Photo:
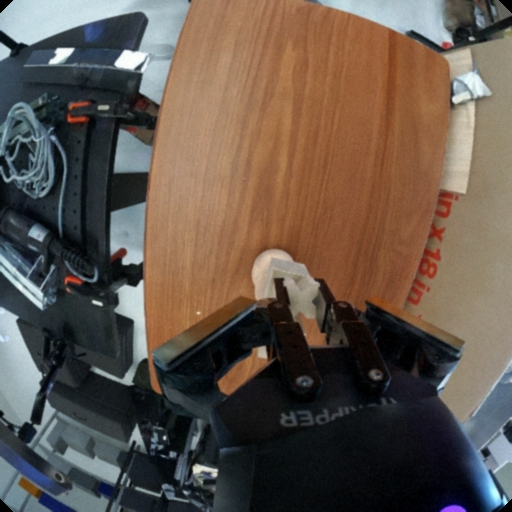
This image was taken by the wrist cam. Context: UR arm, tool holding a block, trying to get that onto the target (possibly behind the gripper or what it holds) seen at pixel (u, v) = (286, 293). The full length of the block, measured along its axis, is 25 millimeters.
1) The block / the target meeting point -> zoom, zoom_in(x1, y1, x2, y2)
zoom_in(230, 210, 360, 340)
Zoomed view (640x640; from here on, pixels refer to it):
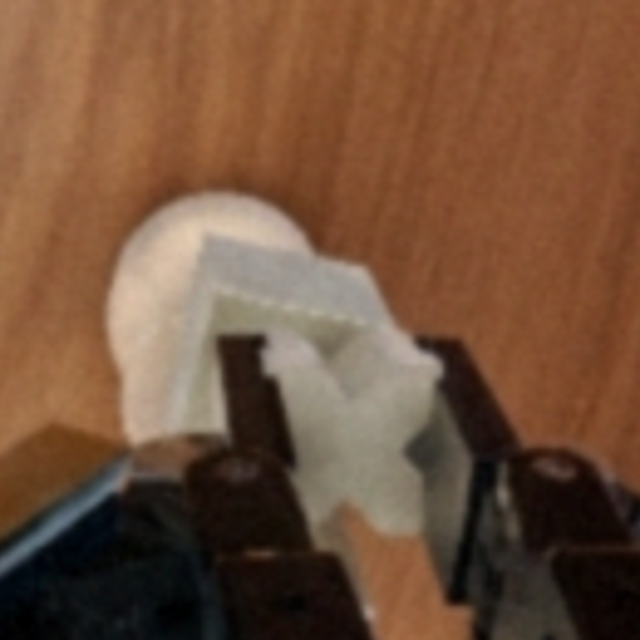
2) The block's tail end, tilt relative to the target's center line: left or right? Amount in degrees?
Right, 4 degrees
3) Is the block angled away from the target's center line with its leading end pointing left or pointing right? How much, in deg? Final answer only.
Left, 4 degrees
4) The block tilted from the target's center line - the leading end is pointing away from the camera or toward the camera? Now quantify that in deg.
Away, 12 degrees
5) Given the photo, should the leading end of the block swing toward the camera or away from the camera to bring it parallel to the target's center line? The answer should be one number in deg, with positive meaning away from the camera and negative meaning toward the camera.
-12
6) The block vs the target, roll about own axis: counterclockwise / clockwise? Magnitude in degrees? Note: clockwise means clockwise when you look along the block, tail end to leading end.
Counterclockwise, 11 degrees
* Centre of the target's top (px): (279, 411)
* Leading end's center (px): (322, 406)
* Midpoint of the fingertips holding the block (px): (331, 397)
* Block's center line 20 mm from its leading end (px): (344, 441)
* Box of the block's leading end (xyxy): [239, 326, 405, 482]
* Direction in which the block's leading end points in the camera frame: [0.01, -0.09, 1.00]
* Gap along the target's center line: 4.0 mm
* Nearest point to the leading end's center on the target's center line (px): (282, 423)
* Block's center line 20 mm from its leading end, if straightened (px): (340, 472)
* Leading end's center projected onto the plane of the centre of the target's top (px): (319, 395)
